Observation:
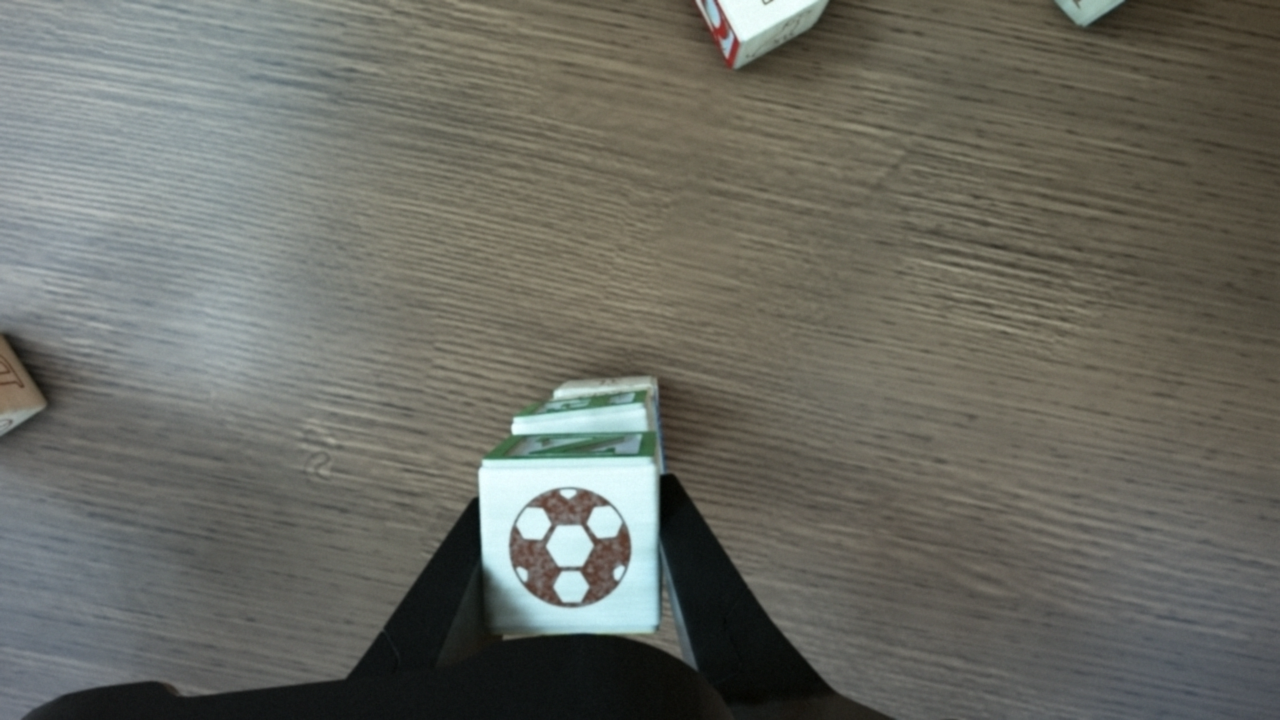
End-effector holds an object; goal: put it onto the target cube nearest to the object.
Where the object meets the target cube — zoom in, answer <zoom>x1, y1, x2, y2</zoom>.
<zoom>480, 310, 770, 600</zoom>
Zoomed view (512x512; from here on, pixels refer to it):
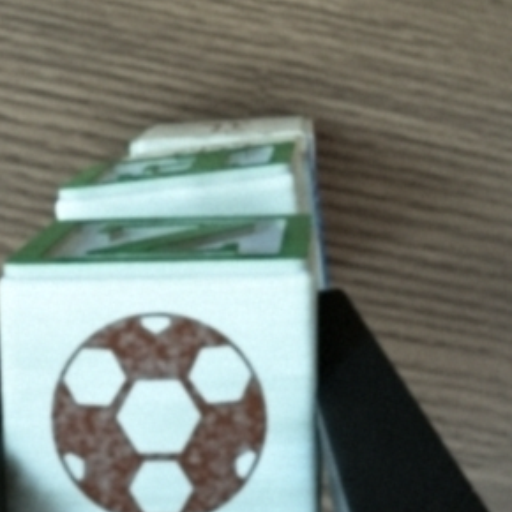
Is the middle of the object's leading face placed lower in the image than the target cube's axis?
Yes
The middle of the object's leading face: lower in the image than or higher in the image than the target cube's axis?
Lower
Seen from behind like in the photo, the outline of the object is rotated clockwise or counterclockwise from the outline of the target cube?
clockwise
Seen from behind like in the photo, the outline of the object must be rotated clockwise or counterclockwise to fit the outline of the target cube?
counterclockwise
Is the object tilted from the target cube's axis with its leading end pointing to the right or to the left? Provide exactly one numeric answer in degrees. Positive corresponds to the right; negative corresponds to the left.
1
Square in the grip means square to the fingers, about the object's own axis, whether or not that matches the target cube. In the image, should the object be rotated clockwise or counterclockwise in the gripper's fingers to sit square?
counterclockwise
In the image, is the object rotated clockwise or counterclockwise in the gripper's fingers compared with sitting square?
clockwise
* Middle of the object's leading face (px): (188, 346)
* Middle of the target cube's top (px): (188, 296)
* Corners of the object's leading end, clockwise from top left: (53, 218), (317, 212), (323, 473), (63, 477)
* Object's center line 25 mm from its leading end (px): (163, 405)
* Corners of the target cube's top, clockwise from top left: (51, 190), (295, 160), (325, 403), (83, 431)
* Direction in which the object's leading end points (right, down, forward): [0.04, -0.06, 1.00]
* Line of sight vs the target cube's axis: 12 deg
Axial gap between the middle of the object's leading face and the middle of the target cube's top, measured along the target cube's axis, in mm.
Hard to tell from nearly end-on: roughly 0 to 20 mm. A side view would settle it.
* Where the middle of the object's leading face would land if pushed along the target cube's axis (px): (197, 319)
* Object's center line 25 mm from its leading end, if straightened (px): (169, 405)
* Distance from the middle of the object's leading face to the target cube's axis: 3.0 mm
